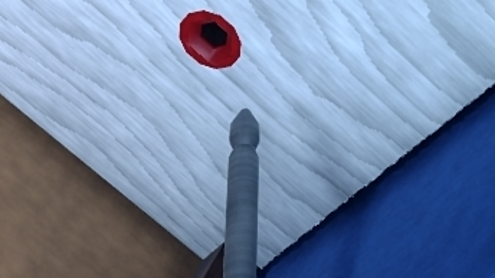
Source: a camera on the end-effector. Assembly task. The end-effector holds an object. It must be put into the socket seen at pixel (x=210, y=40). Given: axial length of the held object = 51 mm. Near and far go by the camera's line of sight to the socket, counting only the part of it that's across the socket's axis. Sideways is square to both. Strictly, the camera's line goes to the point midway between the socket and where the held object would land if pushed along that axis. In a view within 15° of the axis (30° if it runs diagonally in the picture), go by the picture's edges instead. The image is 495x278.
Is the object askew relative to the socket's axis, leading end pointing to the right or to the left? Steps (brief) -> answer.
Leading end at (245, 111)
20 mm back along its center line: (241, 236)
If it were straight, that would be at (182, 205)
The difference has a component of 66.5 px to the right
At about 8.2 px/mm, that's 66.5 / 8.2 = 8.1 mm
Its back end leans asin(8.1 / 20) = 24° that way, so its leading end points to the left
Answer: left
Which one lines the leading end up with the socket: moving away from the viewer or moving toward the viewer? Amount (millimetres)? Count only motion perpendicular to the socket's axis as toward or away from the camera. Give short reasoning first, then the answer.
Leading end at (245, 111), socket at (210, 40)
Gap along the axis ≈ 17.9 mm
Pushed straight in, it lands at (292, 41)
Its miss has a component of 47.4 px toward the viewer
Scale that way ≈ 5.2 px/mm
Offset = 47.4 / 5.2 = 9.1 mm
Answer: away, 9.1 mm
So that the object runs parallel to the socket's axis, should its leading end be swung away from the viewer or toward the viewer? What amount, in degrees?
away, 1°
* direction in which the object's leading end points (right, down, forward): [-0.01, -0.77, 0.64]
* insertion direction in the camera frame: [0.34, -0.57, 0.75]
